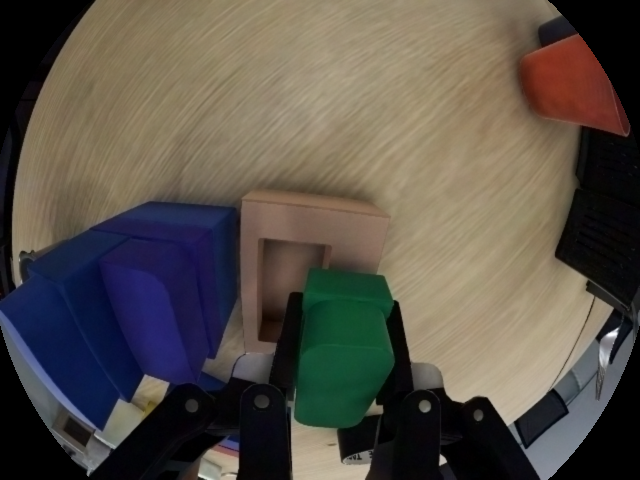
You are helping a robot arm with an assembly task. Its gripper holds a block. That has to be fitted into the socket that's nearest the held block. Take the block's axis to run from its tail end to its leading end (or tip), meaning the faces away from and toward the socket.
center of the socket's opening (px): (289, 300)
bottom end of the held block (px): (336, 327)
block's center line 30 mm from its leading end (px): (336, 380)
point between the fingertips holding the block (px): (341, 311)
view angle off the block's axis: 43°
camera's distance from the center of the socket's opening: 11.6 cm
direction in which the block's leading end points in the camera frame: [0.05, -0.36, 0.93]
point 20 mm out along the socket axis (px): (287, 327)
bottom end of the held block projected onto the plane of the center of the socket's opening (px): (333, 310)
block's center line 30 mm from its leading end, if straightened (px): (346, 379)
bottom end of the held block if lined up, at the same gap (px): (288, 318)

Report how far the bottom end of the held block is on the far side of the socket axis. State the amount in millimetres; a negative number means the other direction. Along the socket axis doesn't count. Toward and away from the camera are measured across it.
+8.0

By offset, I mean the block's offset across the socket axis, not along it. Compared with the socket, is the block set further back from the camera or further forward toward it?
Further back

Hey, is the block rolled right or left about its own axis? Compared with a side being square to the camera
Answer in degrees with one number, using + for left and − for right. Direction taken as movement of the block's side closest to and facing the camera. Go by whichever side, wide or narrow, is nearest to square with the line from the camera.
-9

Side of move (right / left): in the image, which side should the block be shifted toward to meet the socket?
Left

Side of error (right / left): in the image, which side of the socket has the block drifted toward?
Right

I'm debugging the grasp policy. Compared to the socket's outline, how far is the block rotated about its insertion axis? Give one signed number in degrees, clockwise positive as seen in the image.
-2°

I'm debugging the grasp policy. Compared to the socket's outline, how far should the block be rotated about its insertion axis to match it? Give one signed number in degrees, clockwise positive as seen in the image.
2°

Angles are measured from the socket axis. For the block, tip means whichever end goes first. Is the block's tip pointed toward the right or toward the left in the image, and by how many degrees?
Toward the right, 7°
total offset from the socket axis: 23.2 mm
